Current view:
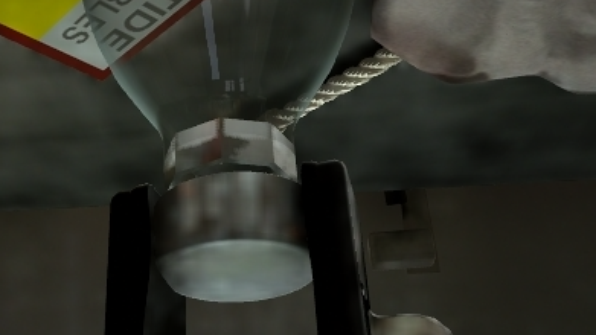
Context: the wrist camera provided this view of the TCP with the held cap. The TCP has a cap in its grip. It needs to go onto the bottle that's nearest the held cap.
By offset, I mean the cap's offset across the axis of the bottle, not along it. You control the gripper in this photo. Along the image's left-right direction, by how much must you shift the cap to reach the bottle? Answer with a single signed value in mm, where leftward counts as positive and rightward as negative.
+0.7 mm
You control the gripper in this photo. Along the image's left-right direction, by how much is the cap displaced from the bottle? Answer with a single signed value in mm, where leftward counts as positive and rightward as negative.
-0.7 mm
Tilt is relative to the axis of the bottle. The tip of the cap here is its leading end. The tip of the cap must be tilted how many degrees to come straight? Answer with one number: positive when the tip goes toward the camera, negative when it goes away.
+2°
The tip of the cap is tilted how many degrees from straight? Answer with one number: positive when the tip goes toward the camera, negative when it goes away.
-2°
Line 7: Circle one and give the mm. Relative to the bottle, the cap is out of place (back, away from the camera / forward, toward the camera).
Forward, toward the camera, 2.8 mm
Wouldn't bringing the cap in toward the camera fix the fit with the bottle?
No
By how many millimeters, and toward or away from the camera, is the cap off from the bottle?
2.8 mm toward the camera.
